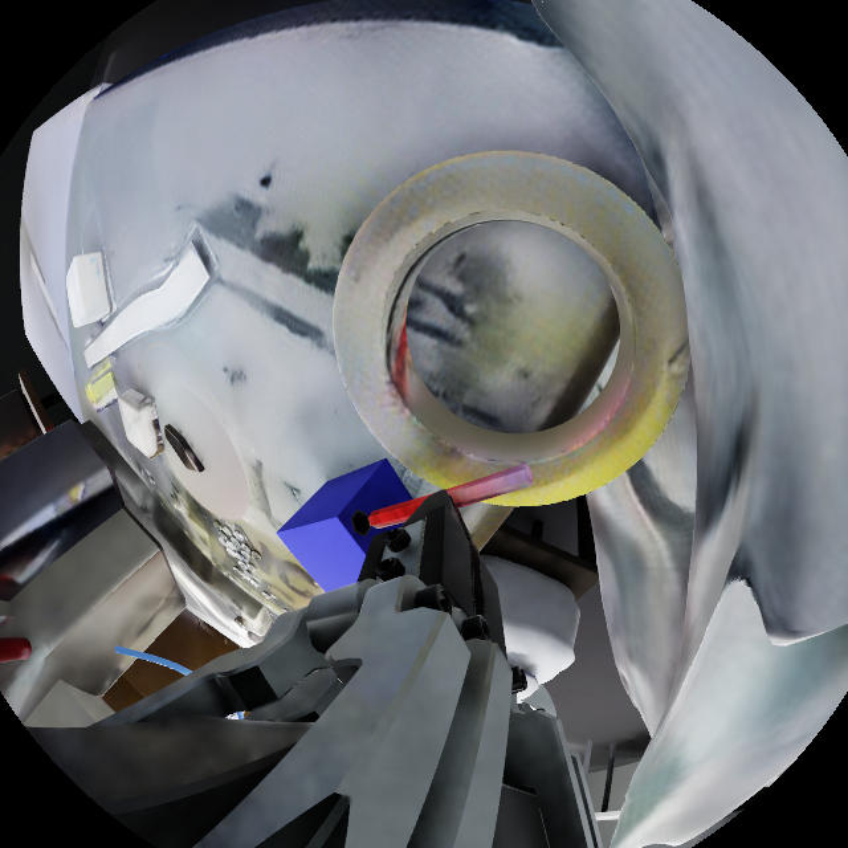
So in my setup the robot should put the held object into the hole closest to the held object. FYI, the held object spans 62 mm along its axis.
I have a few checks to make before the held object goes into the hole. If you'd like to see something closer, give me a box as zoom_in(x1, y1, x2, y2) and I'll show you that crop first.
zoom_in(310, 440, 450, 580)
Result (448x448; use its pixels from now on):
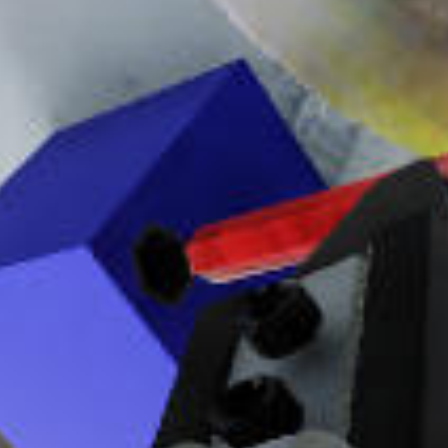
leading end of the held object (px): (203, 256)
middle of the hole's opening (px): (163, 265)
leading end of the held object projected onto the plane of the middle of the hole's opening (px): (177, 263)
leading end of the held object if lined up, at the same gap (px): (189, 258)
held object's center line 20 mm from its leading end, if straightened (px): (335, 221)
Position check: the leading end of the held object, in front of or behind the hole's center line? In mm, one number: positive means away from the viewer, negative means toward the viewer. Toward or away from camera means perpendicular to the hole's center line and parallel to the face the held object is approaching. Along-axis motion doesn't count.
+2
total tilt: 0 degrees
